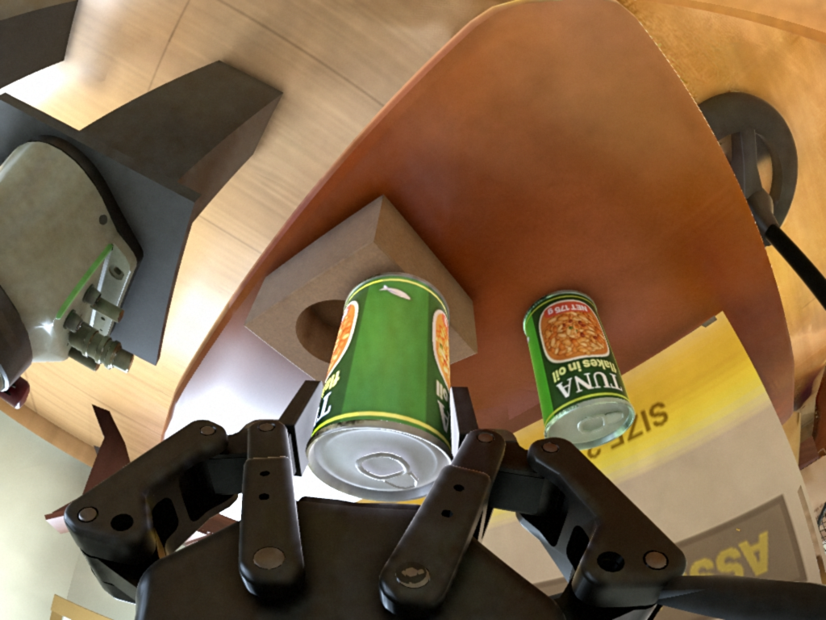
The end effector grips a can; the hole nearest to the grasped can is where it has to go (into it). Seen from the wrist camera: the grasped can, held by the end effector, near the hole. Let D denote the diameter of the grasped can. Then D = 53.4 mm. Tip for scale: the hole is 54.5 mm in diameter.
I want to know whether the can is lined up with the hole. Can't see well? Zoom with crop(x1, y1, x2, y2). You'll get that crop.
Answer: crop(180, 170, 580, 570)
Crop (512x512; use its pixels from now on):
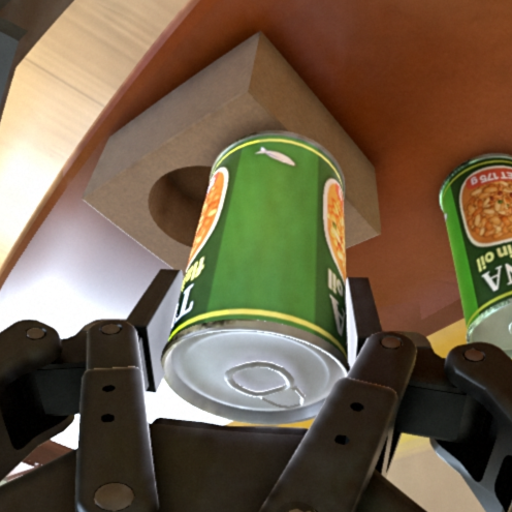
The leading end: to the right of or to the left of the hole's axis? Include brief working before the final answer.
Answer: Leading end at (277, 187), hole at (208, 212)
Gap along the axis ≈ 4.0 mm
Pushed straight in, it lands at (277, 180)
Its miss has a component of 63.1 px to the right
Scale that way ≈ 2.39 px/mm
Offset = 63.1 / 2.39 = 26.4 mm
Final answer: right
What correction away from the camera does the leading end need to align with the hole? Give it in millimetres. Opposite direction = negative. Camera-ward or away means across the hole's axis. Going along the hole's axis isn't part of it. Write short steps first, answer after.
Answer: Leading end at (277, 187), hole at (208, 212)
Gap along the axis ≈ 4.0 mm
Pushed straight in, it lands at (277, 180)
Its miss has a component of 43.0 px nearer to the camera
Scale that way ≈ 1.67 px/mm
Offset = 43.0 / 1.67 = 25.7 mm
Final answer: 25.7
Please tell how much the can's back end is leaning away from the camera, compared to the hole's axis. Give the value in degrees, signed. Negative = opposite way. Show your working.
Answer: Leading end at (277, 187)
50 mm back along its center line: (265, 282)
If it were straight, that would be at (267, 292)
The difference has a component of 8.5 px nearer to the camera
At about 1.74 px/mm, that's 8.5 / 1.74 = 4.9 mm
Its back end leans asin(4.9 / 50) = 6° that way, so its leading end points further from the camera
Final answer: -6
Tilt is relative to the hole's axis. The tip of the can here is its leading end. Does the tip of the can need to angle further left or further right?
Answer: Further left
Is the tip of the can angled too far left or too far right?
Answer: Too far right
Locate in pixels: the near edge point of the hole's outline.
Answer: (213, 166)
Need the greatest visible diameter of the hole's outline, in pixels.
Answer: 125
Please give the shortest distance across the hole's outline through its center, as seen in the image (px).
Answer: 84
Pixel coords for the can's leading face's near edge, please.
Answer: (289, 130)
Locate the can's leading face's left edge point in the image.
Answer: (210, 175)
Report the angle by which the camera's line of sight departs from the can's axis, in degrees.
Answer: 39
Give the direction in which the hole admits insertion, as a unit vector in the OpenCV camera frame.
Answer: [0.03, -0.68, 0.73]
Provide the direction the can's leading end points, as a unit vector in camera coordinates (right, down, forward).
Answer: [0.04, -0.61, 0.79]
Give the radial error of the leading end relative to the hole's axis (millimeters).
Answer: 36.8
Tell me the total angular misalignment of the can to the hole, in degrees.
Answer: 6
